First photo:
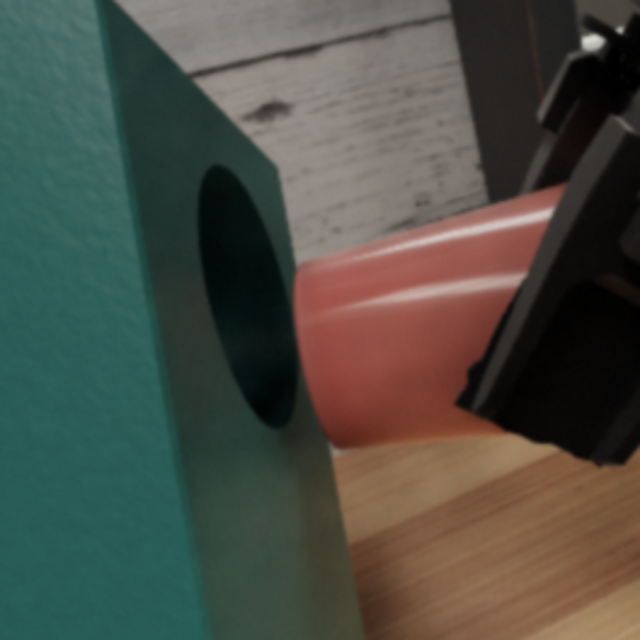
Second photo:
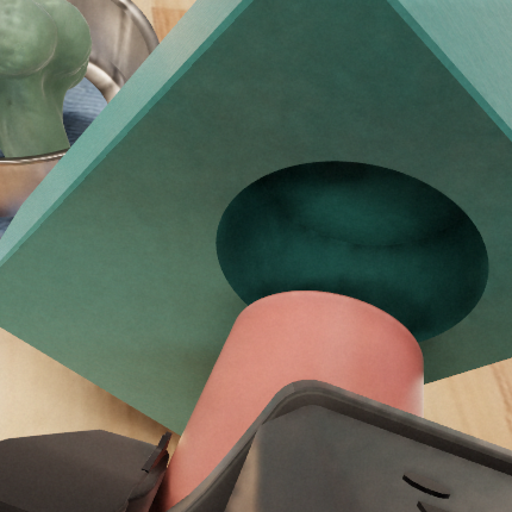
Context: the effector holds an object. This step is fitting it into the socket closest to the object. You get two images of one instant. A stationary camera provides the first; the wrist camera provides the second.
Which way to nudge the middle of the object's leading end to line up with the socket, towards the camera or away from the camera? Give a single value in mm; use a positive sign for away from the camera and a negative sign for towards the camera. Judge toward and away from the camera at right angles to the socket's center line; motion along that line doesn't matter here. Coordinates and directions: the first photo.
-6
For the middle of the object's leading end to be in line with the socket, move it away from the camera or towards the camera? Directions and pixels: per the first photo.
towards
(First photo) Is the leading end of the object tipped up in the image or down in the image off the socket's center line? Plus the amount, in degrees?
0°
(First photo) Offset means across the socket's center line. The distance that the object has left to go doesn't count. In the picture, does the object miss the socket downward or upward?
It misses downward in the picture.
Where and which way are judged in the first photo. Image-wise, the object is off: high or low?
Low
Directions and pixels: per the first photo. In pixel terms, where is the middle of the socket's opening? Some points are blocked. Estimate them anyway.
x=254, y=298
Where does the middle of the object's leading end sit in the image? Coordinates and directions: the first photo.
x=322, y=356
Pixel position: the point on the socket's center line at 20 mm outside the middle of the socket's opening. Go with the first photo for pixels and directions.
x=374, y=274
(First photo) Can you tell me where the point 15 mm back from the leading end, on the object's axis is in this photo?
x=408, y=339
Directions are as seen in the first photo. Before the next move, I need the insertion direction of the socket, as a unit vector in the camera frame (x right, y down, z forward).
[-0.98, 0.20, 0.01]
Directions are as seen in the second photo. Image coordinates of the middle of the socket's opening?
x=344, y=269
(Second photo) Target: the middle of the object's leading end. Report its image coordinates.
x=325, y=351
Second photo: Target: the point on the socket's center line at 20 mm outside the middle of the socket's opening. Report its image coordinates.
x=322, y=370
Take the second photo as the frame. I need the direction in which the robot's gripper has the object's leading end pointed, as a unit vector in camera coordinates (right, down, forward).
[0.27, -0.80, 0.54]
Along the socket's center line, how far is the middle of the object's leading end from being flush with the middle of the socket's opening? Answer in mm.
7 mm
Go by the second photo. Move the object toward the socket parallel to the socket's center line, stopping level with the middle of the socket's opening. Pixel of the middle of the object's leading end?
x=332, y=317
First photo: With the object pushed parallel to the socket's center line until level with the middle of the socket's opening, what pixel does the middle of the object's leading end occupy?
x=280, y=365
